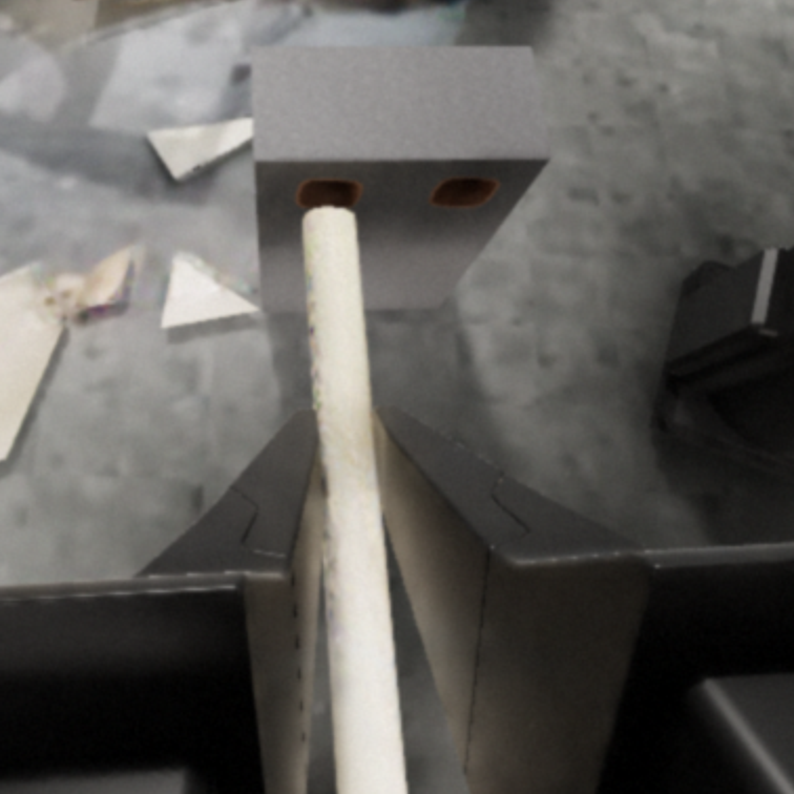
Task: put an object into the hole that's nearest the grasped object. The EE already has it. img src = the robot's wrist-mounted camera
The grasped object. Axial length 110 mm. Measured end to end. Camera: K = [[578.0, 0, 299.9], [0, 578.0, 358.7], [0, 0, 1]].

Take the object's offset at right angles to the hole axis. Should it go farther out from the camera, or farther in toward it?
Farther out from the camera, 7 mm.
